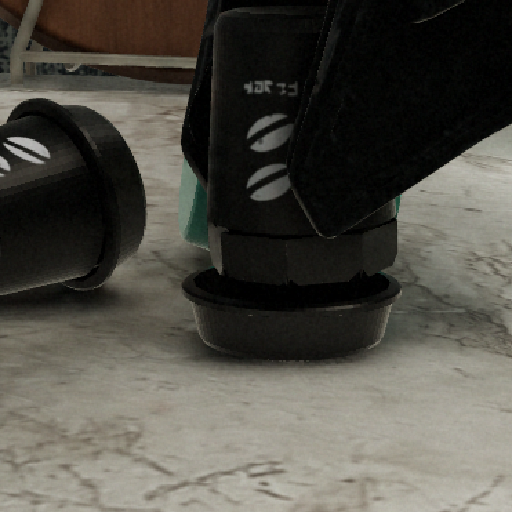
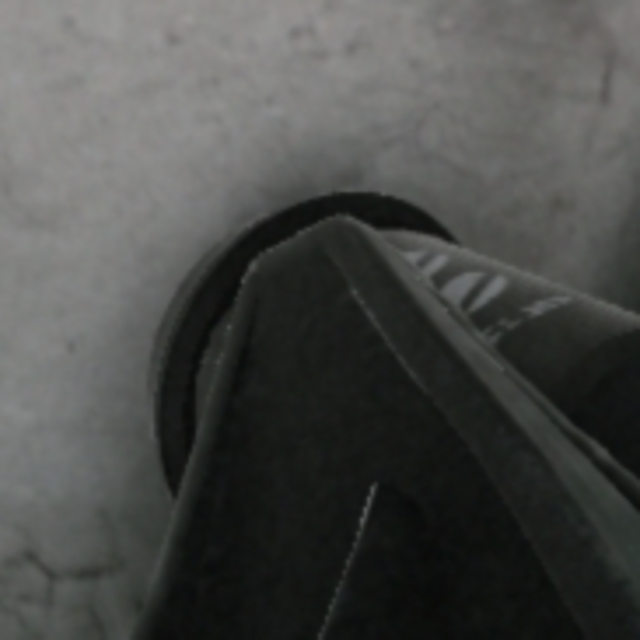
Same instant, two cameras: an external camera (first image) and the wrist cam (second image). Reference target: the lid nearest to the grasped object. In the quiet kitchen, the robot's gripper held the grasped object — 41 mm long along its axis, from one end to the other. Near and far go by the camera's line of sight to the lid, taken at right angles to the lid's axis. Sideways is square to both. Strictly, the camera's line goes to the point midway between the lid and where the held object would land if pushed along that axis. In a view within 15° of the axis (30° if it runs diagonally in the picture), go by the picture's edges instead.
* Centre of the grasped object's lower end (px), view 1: [303, 261]
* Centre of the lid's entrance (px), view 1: [292, 281]
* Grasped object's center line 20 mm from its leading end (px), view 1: [299, 142]
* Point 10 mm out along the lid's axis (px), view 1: [293, 222]
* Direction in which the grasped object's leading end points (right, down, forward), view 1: [-0.01, 0.96, 0.27]
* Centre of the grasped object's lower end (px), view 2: [339, 393]
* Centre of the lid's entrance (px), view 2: [340, 389]
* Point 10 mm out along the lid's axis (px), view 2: [401, 419]
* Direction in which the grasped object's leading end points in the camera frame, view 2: [-0.60, 0.00, 0.80]
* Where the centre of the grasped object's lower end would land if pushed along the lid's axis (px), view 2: [316, 382]
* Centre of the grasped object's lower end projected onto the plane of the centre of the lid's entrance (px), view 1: [303, 284]
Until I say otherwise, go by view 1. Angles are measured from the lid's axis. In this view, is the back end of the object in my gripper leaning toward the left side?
Yes
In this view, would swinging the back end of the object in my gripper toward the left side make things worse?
Yes
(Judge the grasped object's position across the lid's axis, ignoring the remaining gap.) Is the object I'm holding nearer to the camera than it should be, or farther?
It's nearer than it should be.
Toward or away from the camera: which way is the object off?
Toward the camera
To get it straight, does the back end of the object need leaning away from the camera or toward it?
Away from the camera
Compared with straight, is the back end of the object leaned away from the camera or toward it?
Toward the camera
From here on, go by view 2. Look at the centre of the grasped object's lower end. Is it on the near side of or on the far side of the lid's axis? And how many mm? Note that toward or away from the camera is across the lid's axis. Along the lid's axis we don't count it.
3 mm to the near side
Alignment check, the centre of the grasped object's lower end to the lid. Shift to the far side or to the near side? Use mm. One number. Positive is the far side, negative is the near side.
+3
